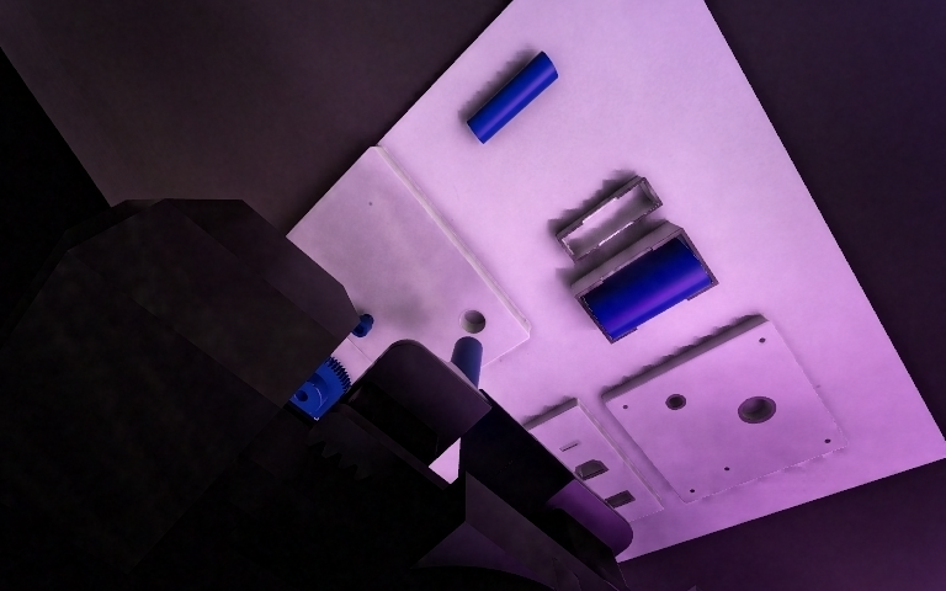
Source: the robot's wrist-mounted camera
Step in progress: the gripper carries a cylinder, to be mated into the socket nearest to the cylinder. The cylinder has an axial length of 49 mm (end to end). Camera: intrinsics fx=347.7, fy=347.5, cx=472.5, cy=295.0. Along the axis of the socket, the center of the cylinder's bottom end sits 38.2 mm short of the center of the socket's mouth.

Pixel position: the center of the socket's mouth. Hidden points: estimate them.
(472, 322)
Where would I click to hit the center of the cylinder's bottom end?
(468, 348)
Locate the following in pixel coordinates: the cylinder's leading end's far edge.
(464, 360)
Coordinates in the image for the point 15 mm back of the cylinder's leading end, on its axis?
(465, 363)
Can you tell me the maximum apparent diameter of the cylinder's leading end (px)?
29
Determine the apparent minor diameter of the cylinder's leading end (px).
25
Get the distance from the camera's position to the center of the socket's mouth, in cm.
22.8 cm
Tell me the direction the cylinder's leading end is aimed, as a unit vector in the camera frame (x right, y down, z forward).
[0.09, -0.37, 0.92]
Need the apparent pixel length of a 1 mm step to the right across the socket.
1.5
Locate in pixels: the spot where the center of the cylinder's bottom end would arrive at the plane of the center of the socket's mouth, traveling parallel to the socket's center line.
(478, 319)
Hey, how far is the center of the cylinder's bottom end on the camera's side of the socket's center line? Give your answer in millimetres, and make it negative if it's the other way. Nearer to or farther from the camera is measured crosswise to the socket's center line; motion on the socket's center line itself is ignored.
3
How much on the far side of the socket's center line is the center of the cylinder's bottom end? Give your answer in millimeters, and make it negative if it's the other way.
-3
